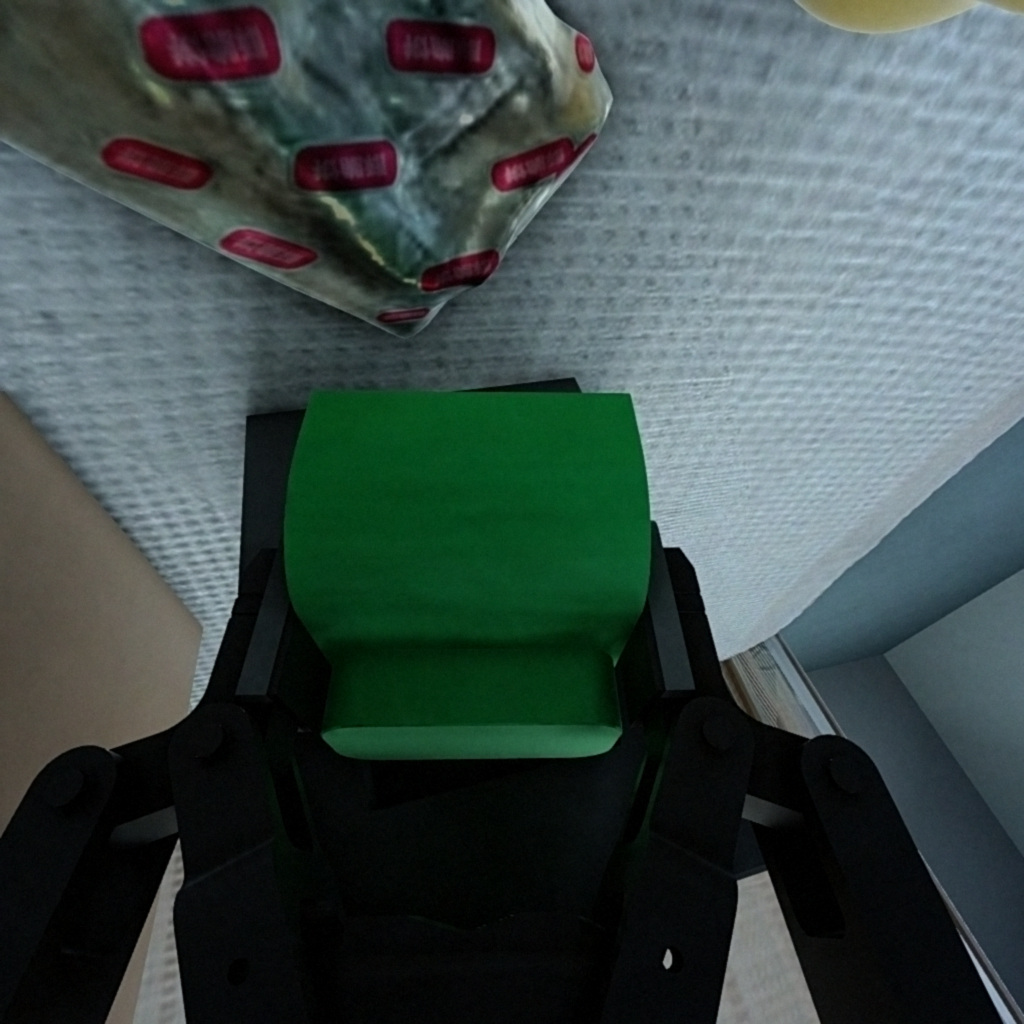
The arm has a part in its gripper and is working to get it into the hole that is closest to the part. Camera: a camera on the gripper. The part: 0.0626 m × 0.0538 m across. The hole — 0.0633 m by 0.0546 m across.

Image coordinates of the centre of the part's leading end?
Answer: [477, 648]
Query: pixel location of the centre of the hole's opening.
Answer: [477, 667]
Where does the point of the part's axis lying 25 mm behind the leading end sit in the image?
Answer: [475, 604]
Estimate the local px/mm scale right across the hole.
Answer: 3.8
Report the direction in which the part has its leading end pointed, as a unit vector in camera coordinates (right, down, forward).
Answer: [-0.03, 0.59, 0.81]
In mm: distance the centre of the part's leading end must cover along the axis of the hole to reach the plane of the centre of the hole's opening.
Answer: 5 mm
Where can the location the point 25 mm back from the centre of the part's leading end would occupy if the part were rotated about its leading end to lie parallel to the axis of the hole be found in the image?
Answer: [479, 602]
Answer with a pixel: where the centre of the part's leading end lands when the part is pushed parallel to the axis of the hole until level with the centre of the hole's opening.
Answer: [477, 655]
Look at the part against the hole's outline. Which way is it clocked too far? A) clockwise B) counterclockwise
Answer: A
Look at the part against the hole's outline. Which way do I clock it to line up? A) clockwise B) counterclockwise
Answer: B
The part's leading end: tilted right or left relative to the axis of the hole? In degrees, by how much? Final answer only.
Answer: Right, 2.2°
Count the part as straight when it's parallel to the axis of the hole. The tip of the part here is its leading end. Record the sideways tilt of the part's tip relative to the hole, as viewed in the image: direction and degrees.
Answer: Right, 2.2°
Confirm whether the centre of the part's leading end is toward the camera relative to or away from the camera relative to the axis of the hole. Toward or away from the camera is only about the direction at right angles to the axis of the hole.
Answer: Away
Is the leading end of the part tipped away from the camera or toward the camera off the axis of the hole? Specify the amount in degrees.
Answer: Away, 0.9°
